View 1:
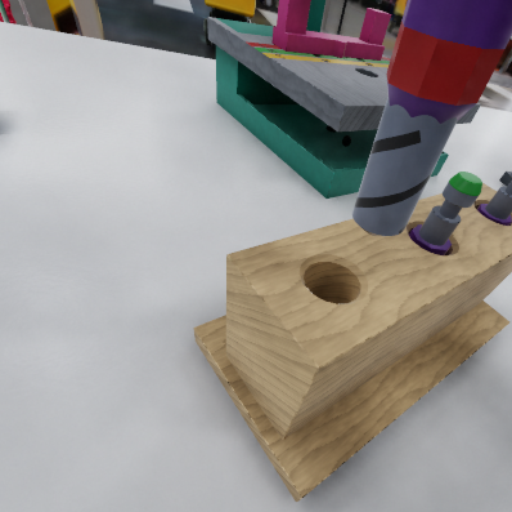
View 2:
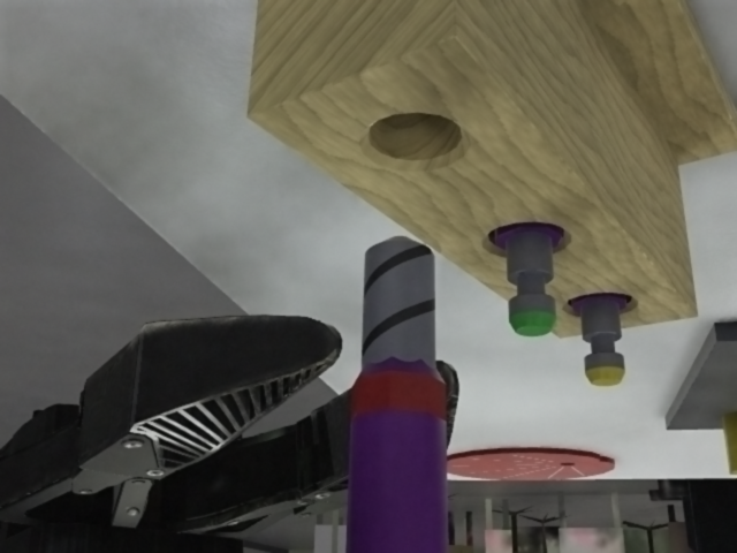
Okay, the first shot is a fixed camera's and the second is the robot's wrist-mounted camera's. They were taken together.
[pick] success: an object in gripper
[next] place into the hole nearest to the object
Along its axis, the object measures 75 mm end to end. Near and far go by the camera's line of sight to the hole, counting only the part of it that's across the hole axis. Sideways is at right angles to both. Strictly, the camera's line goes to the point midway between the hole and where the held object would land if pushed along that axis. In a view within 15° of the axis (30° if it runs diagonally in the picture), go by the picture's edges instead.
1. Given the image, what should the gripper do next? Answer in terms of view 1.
Tilt the object's back end 3° to the right, pivoting on its leading end. Move the object 5 mm to the left. Then guide it straight in.

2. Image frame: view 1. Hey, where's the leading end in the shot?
(374,231)

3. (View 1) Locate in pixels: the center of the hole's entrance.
(334,277)

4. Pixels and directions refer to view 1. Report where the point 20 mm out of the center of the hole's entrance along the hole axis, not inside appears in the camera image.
(360,211)

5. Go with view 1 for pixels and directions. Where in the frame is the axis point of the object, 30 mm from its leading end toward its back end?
(443,53)

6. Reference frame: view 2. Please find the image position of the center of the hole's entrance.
(414,143)

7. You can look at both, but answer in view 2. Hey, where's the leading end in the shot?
(399,241)

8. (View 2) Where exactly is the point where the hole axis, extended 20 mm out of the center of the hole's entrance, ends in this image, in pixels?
(414,247)

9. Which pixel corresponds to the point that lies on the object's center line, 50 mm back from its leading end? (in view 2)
(396,543)

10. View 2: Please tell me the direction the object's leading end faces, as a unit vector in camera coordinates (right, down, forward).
[0.03, -0.90, 0.43]

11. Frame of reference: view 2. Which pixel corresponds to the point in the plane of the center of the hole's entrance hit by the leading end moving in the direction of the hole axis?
(400,155)

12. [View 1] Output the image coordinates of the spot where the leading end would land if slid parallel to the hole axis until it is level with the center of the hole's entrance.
(349,285)

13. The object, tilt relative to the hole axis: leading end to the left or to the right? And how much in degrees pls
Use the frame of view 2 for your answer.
0°

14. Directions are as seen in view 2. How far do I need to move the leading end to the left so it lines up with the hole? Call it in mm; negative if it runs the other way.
-2
